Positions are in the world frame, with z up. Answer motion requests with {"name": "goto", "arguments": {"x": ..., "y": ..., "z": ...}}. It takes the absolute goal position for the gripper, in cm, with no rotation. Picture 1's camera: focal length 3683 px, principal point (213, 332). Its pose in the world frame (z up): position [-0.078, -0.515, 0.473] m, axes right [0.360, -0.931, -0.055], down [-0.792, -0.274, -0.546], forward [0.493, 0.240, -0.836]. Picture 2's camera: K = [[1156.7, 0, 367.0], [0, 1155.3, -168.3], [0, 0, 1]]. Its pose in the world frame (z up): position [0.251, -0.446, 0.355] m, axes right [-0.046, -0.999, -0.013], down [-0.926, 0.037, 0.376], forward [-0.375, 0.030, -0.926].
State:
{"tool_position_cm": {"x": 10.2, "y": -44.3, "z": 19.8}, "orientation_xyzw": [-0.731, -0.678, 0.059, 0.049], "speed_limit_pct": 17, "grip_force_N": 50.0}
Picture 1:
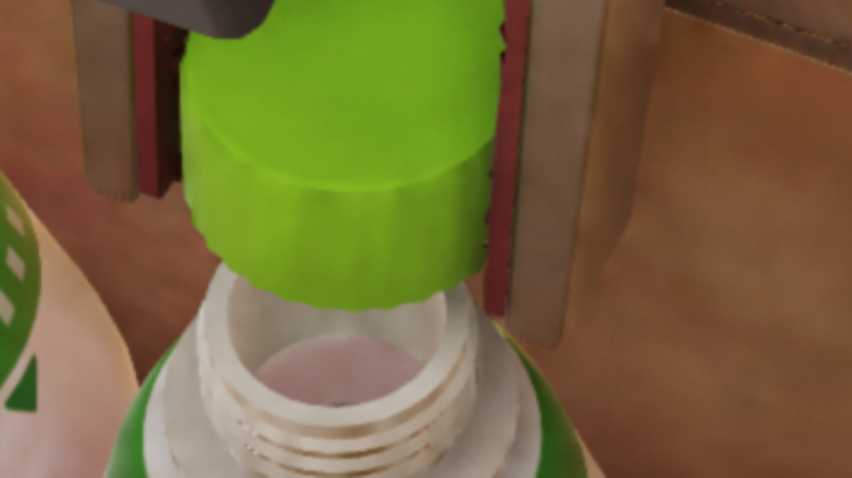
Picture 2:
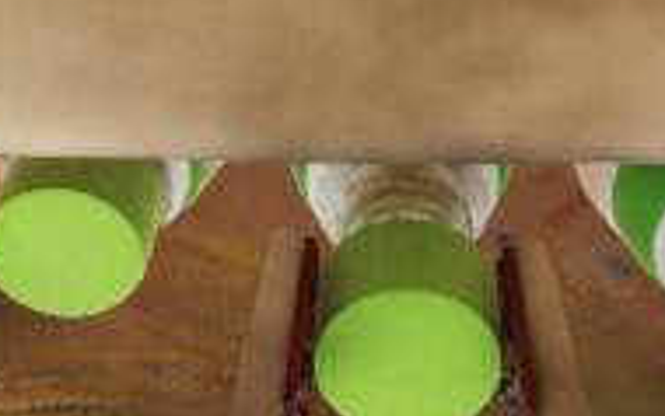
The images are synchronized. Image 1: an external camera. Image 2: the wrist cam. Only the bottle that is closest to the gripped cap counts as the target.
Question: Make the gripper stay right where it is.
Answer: {"name": "goto", "arguments": {"x": 10.2, "y": -44.3, "z": 19.8}}

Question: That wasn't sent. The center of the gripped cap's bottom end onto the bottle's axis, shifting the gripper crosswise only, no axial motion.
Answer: {"name": "goto", "arguments": {"x": 9.6, "y": -44.3, "z": 19.8}}
